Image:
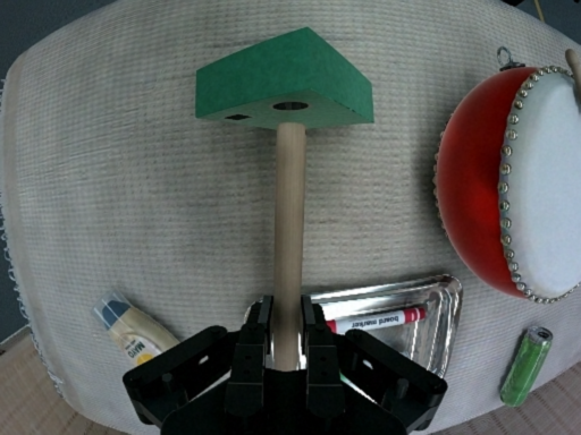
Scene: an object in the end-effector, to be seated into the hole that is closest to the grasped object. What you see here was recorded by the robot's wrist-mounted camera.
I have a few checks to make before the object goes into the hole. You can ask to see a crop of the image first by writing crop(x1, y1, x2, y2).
crop(190, 60, 370, 240)
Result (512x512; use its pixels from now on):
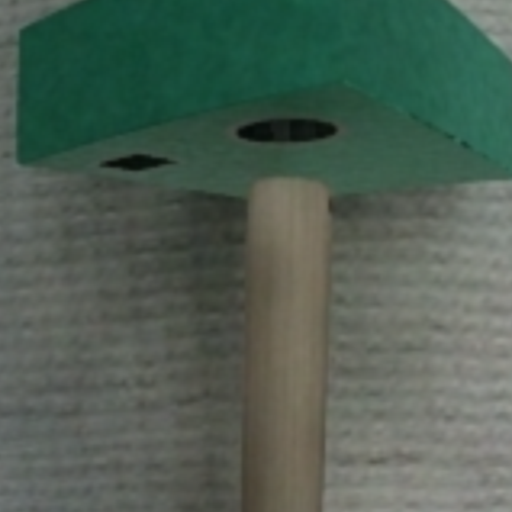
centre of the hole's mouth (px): (286, 131)
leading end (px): (290, 181)
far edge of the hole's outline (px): (287, 142)
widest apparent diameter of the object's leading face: 82 px
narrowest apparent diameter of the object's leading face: 14 px
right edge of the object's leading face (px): (331, 183)
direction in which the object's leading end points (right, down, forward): [0.03, -0.98, -0.17]
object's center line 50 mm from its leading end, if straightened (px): (298, 429)
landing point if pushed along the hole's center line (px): (288, 120)
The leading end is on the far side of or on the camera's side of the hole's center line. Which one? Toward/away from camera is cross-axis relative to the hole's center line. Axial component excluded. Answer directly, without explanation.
camera's side
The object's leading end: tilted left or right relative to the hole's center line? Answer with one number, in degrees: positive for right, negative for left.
+3
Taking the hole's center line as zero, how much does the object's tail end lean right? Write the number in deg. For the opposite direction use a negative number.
-3
